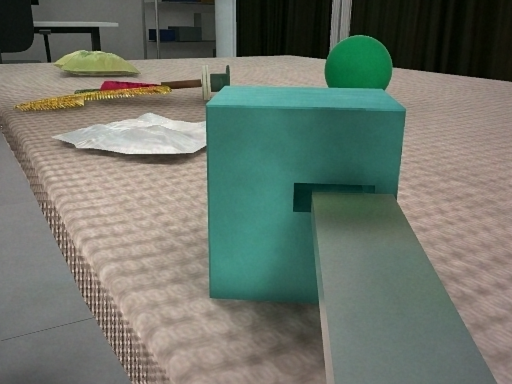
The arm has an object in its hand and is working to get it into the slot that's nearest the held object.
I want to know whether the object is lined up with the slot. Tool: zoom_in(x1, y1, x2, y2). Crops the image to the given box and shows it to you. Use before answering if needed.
zoom_in(230, 140, 450, 360)
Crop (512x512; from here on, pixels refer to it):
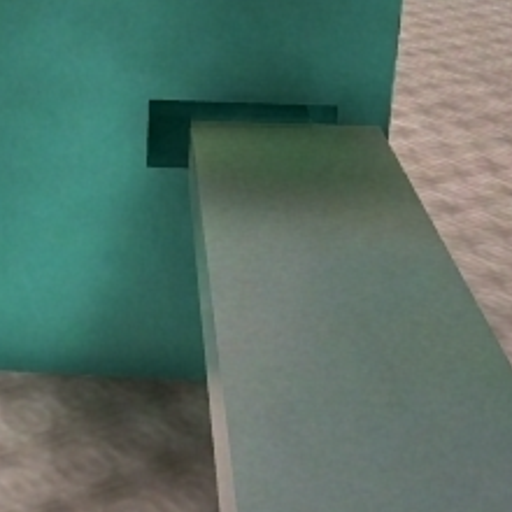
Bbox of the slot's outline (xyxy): [146, 99, 338, 173]
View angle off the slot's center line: 20°
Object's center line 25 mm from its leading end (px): (310, 245)
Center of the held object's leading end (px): (282, 154)
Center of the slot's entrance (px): (241, 136)
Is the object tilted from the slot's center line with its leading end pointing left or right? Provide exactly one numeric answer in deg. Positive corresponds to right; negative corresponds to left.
0
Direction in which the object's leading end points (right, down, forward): [0.07, -0.32, 0.94]
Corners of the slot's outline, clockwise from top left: (148, 99), (338, 105), (332, 173), (146, 167)
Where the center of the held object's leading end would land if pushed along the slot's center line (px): (278, 142)
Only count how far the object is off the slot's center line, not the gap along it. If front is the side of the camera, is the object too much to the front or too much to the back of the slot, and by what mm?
Too much to the back, 2 mm.
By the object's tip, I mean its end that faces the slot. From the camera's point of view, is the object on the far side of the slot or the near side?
The far side
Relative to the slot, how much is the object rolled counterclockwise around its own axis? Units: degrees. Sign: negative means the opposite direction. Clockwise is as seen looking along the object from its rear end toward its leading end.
0
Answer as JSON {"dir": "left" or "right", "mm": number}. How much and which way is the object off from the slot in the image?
{"dir": "right", "mm": 4}
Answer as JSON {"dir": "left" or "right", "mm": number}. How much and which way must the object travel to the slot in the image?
{"dir": "left", "mm": 4}
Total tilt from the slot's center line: 0°
